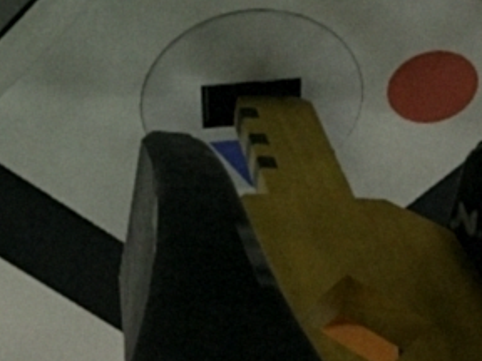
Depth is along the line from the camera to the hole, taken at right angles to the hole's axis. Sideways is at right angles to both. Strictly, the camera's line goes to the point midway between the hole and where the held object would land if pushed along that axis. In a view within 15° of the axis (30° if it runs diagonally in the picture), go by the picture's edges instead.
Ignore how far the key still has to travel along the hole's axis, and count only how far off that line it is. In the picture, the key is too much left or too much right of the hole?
Too much right
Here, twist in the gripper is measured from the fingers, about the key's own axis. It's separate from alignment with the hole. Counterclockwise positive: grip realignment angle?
-3°
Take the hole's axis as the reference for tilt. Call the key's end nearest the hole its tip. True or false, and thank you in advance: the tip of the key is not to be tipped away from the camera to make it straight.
True
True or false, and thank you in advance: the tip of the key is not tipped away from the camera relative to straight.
False
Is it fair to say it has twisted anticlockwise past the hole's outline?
No
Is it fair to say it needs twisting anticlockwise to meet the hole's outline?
Yes
